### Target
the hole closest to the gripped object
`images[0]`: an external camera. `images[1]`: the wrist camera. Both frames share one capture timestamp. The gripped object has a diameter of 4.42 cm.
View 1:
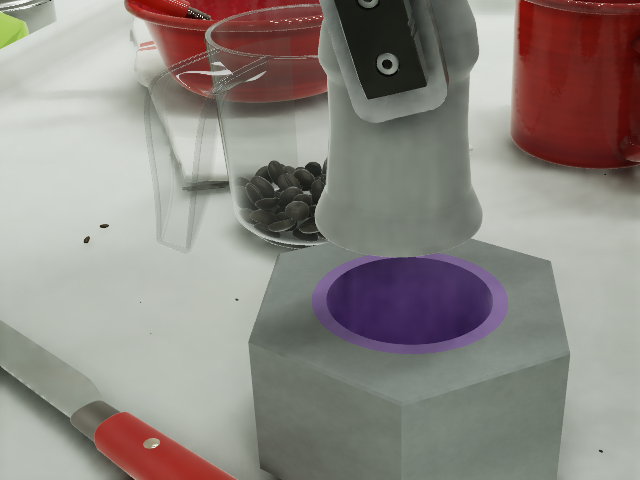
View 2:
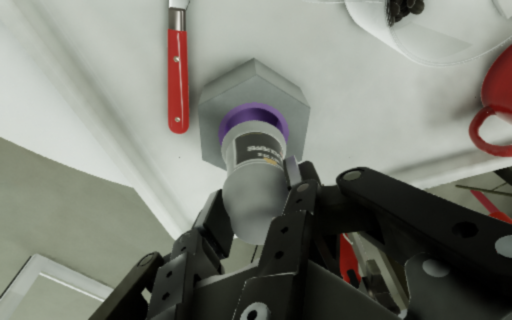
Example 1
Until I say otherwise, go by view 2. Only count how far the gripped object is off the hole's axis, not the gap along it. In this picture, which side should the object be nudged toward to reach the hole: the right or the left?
It should be nudged toward the right.
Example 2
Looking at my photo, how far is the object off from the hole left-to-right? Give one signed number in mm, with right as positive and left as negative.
-0.7 mm
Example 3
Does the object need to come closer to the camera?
No.
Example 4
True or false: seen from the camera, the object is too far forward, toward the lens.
True
